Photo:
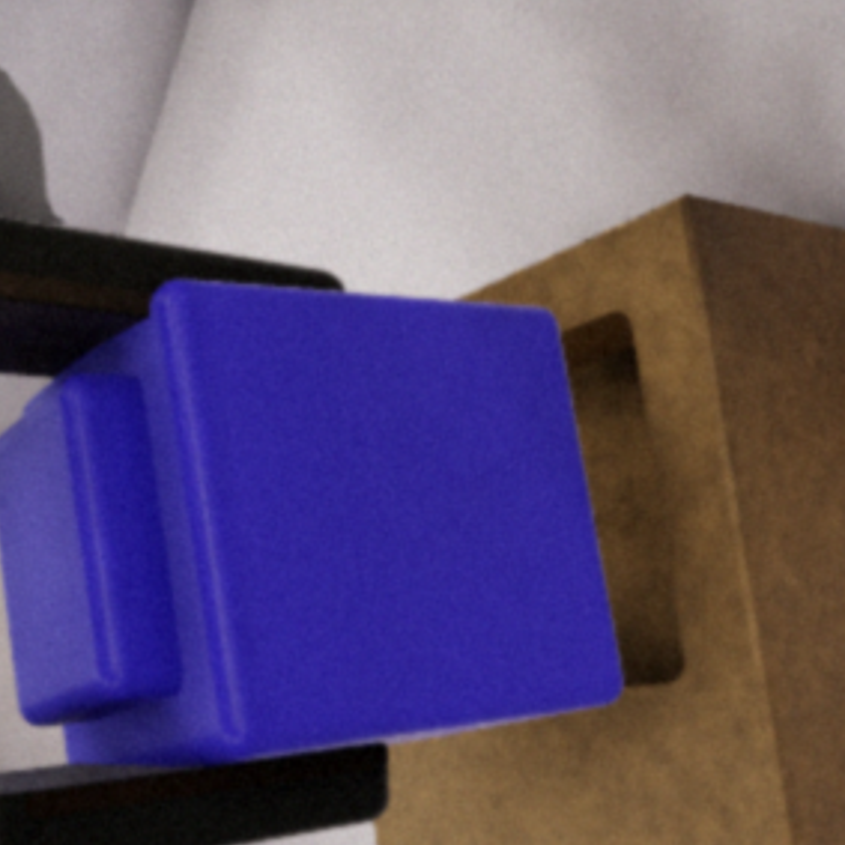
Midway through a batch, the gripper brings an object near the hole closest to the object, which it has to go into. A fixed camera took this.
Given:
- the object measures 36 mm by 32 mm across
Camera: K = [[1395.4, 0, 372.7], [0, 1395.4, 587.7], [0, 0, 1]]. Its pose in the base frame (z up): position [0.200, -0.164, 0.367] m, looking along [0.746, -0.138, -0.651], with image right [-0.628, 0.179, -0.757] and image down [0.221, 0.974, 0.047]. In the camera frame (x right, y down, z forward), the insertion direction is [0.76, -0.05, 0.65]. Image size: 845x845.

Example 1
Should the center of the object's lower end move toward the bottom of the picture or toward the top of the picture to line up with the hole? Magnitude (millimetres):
Up, 1.4 mm
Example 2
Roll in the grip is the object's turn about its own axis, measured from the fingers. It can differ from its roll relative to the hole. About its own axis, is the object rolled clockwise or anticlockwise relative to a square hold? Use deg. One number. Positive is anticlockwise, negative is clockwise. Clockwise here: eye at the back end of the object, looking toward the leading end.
7
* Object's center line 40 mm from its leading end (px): (103, 556)
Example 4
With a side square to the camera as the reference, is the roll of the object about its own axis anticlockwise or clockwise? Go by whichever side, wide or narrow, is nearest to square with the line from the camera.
Anticlockwise
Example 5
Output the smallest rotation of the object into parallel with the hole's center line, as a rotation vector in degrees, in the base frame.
[-1, -6, 0]
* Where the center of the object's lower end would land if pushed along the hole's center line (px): (568, 535)
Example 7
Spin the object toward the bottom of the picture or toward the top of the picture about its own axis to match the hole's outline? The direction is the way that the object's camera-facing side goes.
Down
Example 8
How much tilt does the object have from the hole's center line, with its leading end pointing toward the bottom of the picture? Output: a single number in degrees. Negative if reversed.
-1
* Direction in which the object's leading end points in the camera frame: [0.82, -0.06, 0.57]
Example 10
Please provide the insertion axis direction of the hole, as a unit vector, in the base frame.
[0.00, 0.00, -1.00]
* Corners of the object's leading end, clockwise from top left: (366, 409), (563, 302), (636, 699), (421, 739)
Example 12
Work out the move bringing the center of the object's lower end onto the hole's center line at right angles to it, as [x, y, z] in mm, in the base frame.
[4.3, -2.4, 0.0]
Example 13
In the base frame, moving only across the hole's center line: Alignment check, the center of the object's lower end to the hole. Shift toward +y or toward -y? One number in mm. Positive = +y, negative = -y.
-2.4
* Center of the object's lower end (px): (486, 538)
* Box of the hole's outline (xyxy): [407, 305, 687, 710]
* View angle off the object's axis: 50°
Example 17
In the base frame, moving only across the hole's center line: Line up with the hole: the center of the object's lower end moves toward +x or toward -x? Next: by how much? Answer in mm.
+x, 4.3 mm
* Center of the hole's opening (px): (534, 523)
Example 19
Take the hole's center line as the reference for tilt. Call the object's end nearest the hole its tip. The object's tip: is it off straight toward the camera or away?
Toward, by 6°.
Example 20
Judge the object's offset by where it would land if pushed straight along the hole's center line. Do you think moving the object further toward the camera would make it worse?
Yes
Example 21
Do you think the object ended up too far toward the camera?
Yes
